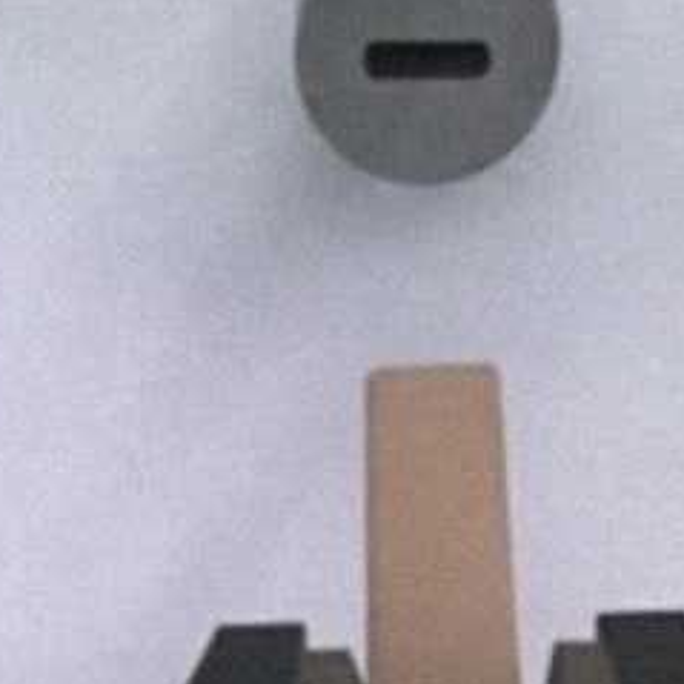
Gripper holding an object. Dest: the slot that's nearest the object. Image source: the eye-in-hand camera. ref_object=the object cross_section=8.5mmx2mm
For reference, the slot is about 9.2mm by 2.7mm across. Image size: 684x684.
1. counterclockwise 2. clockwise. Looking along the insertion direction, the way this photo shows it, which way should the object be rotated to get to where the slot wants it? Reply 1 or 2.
2
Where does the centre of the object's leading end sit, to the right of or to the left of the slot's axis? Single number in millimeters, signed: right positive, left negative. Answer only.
-0.2
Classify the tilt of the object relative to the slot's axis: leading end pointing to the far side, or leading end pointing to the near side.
Near side
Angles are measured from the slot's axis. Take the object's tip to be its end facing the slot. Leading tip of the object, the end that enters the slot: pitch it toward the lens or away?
Away
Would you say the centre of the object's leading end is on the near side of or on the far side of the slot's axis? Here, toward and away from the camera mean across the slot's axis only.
Far side
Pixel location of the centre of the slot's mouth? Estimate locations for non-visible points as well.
x=427, y=60
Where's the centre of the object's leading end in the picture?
x=432, y=372
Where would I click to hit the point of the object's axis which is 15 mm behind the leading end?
x=438, y=538
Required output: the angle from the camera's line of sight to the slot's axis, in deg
26
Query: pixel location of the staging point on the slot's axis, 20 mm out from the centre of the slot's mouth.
x=431, y=216
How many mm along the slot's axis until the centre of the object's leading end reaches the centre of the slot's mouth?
29.5 mm
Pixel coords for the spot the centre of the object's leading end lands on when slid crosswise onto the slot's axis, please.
x=434, y=302
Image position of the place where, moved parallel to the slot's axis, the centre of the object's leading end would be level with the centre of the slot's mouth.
x=425, y=128
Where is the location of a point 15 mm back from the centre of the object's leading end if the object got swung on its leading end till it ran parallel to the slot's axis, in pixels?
x=436, y=528
